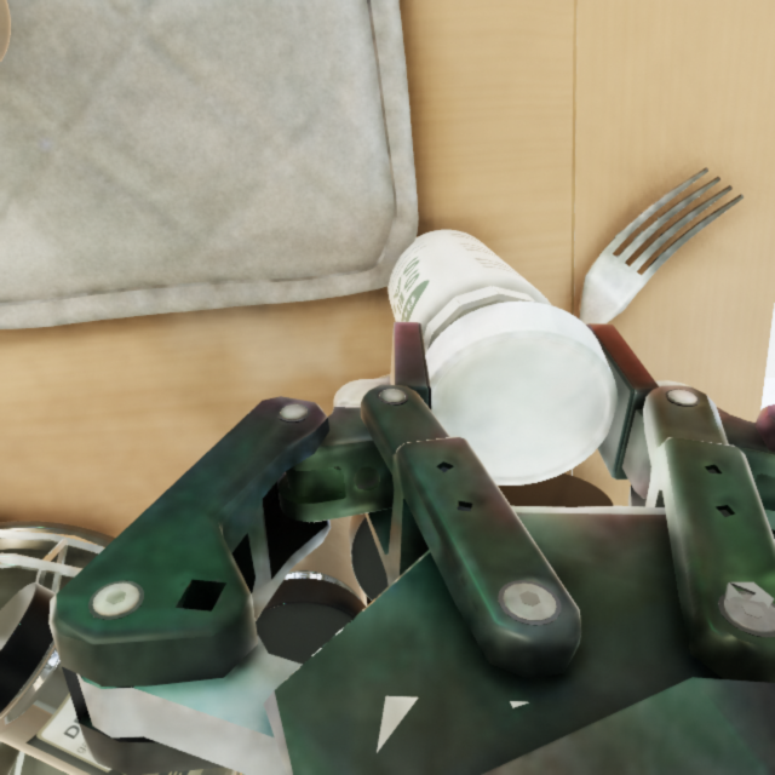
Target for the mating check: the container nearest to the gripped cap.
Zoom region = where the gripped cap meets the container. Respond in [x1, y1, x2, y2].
[360, 200, 670, 510]
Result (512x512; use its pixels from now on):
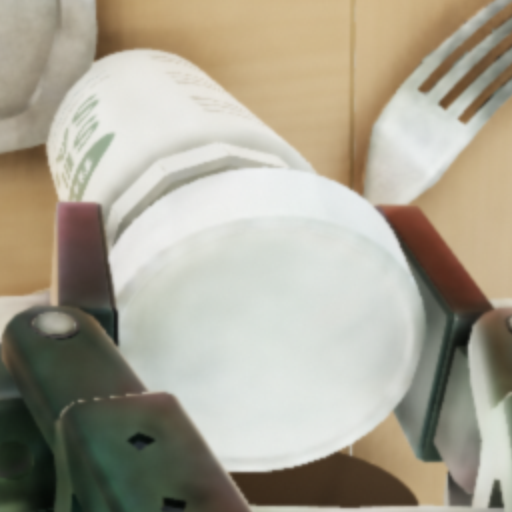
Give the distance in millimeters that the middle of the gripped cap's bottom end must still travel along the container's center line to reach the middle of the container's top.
13.1 mm
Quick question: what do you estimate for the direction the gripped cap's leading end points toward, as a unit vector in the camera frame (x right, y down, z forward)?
[0.01, -0.58, 0.81]
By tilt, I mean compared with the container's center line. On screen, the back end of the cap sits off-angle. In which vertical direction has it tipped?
Down
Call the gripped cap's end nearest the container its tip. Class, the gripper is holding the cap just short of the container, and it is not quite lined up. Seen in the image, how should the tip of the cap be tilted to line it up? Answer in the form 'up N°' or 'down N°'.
down 14.4°
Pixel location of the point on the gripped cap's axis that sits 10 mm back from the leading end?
[260, 345]
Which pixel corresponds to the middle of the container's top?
[226, 275]
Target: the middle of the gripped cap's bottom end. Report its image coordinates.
[249, 301]
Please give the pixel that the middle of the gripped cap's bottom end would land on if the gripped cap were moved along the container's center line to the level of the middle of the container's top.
[227, 269]
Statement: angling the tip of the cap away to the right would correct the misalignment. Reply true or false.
false
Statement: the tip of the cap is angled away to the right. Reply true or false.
true
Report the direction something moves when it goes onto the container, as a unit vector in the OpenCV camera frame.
[-0.08, -0.36, 0.93]
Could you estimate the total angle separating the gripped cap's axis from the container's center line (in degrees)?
15.3°
